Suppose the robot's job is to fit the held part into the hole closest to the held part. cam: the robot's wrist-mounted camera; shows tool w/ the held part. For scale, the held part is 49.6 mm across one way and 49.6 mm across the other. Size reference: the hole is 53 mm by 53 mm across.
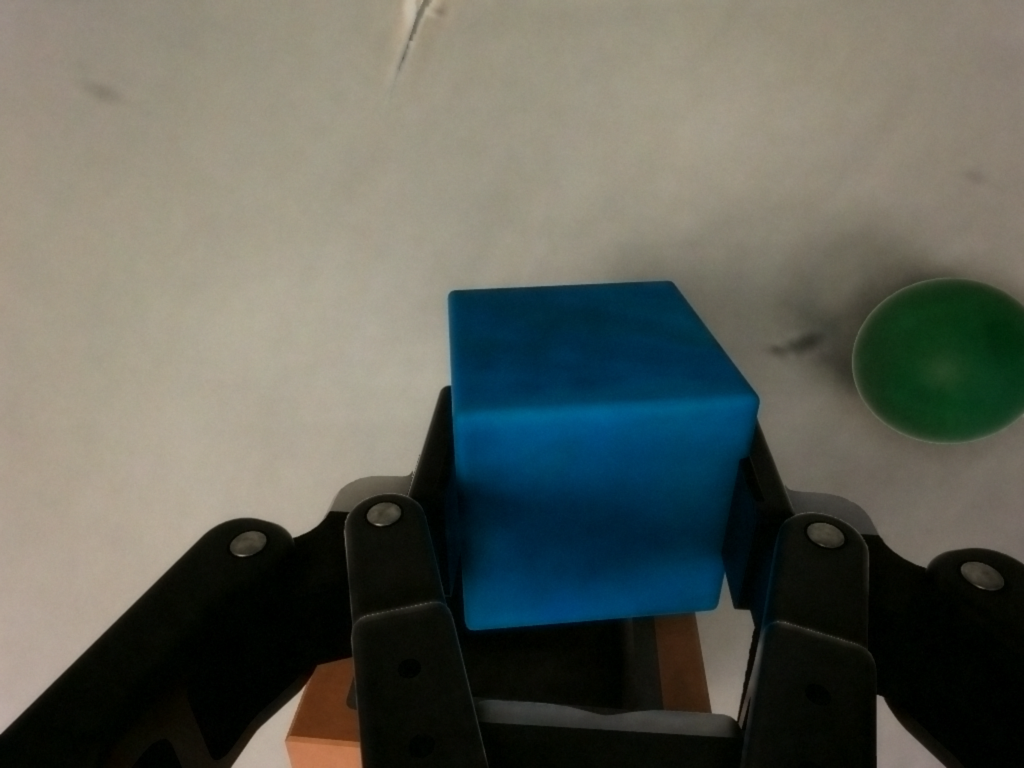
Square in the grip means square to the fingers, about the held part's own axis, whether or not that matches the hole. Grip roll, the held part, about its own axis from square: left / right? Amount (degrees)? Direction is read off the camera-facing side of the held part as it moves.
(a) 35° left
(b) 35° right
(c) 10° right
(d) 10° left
c
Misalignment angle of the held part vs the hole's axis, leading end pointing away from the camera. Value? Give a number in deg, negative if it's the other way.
-1
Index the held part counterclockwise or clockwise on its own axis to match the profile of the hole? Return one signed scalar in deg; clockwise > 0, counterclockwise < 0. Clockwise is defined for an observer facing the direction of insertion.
10
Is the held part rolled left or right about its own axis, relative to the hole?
Right
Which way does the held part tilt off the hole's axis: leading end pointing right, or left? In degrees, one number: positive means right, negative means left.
1
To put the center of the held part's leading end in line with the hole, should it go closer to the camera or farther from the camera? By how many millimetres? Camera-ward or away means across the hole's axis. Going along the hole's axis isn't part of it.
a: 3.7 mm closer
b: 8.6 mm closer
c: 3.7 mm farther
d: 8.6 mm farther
a
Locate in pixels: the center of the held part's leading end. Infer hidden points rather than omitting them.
[572, 534]
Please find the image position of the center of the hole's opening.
[515, 596]
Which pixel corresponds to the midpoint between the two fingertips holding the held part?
[590, 419]
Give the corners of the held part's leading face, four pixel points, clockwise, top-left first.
[457, 473], [652, 460], [719, 613], [465, 634]
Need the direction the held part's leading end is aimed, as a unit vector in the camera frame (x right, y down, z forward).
[0.01, 0.86, 0.51]
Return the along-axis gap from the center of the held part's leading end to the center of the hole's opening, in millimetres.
16.6 mm
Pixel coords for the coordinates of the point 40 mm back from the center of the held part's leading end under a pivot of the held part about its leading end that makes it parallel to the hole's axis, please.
[583, 381]
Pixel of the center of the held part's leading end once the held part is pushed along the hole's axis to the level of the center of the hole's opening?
[569, 586]
